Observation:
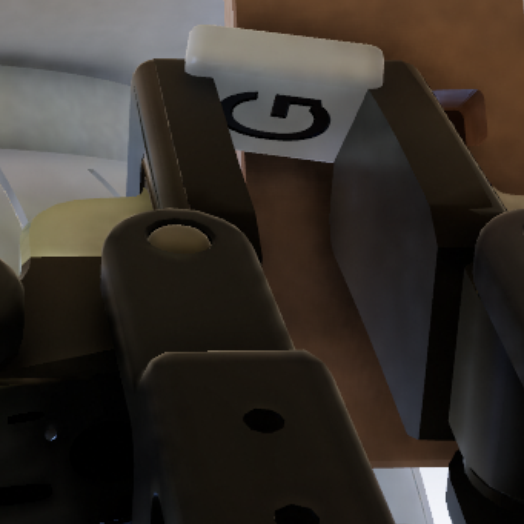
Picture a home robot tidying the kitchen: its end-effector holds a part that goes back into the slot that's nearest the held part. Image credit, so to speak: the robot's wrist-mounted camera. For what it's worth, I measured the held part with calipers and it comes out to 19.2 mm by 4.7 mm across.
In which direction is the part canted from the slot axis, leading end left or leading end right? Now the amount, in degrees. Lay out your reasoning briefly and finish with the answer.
Leading end at (263,137)
10 mm back along its center line: (275,95)
If it were straight, that would be at (271,119)
The difference has a component of 5.4 px right
At about 9.88 px/mm, that's 5.4 / 9.88 = 0.5 mm
Its rear end leans asin(0.5 / 10) = 3° that way, so its leading end points left
=> Left, 3°

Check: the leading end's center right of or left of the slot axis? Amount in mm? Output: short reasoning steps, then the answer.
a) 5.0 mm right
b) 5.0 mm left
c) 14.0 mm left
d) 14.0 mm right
Leading end at (263,137), slot at (389,120)
Gap along the axis ≈ 3.0 mm
Pushed straight in, it lands at (261,142)
Its miss has a component of 129.2 px left
Scale that way ≈ 9.25 px/mm
Offset = 129.2 / 9.25 = 14.0 mm
=> c

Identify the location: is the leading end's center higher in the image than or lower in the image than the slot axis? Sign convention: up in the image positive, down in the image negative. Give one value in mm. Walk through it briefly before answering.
Leading end at (263,137), slot at (389,120)
Gap along the axis ≈ 3.0 mm
Pushed straight in, it lands at (261,142)
Its miss has a component of 21.2 px down in the image
Scale that way ≈ 9.05 px/mm
Offset = 21.2 / 9.05 = 2.3 mm
=> -2.3

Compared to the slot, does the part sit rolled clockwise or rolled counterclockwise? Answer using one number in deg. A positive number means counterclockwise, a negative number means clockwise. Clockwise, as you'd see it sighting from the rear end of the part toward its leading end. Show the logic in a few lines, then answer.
Across its leading end, its midline runs from (175,126) to (353,149)
Matched to the slot, that would run from (174,138) to (352,136)
So it's rolled about 9° clockwise
=> -9

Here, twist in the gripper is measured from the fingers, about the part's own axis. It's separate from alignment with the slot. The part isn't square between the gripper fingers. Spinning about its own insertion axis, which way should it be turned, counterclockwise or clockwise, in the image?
counterclockwise

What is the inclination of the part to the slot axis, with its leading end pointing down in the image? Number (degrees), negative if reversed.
15

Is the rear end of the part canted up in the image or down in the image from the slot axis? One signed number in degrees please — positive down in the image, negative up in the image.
-15

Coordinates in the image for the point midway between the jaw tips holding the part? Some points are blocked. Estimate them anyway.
(264,147)

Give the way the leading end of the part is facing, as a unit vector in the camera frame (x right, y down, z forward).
[0.01, 0.52, 0.85]

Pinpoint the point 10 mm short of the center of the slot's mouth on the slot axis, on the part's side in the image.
(404,101)

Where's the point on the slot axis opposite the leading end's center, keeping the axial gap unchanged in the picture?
(393,114)
